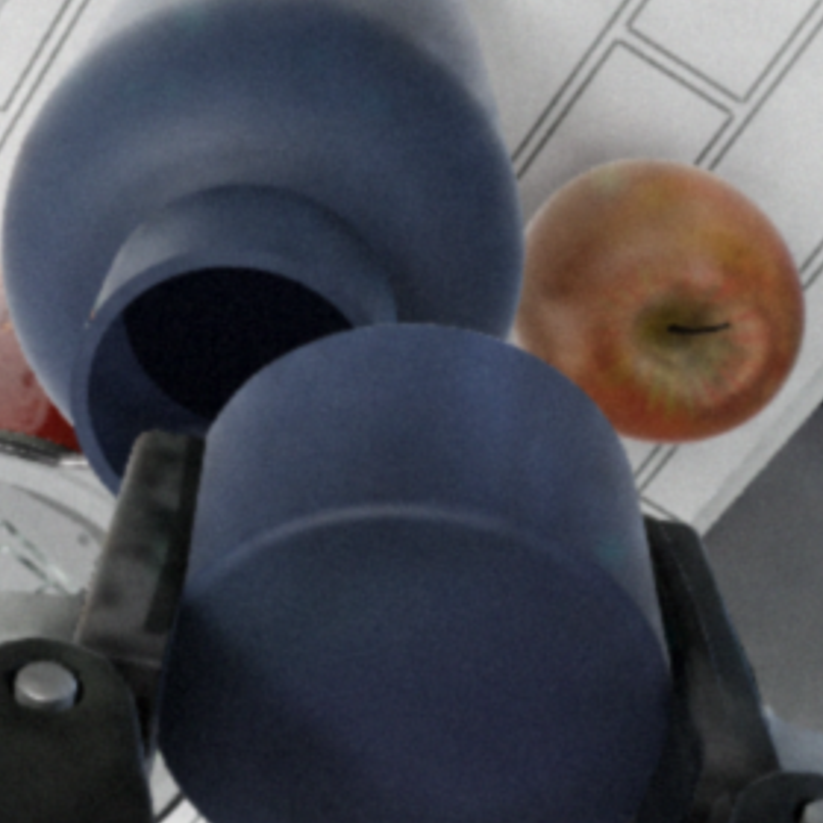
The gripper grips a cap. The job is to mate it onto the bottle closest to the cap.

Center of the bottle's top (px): (233, 403)
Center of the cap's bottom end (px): (412, 510)
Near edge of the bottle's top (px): (241, 247)
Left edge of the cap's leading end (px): (193, 489)
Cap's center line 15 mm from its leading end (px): (409, 614)
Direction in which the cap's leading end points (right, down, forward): [0.09, -0.43, 0.90]
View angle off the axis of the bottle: 26.8°
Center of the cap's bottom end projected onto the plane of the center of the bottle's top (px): (407, 404)

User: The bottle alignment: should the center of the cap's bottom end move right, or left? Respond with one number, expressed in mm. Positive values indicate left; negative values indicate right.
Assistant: 19.1

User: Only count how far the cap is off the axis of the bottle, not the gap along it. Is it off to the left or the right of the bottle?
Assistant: right

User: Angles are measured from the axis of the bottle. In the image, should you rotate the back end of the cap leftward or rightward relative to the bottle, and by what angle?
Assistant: Rightward, 1.7°

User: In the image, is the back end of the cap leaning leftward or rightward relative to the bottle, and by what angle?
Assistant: Leftward, 1.7°

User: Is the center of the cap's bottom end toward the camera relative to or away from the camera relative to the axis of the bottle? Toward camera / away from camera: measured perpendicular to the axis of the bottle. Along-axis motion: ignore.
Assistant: Toward

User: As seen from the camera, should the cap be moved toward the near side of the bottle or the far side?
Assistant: far

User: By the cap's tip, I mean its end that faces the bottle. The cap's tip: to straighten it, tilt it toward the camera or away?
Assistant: Away, by 6.7°.
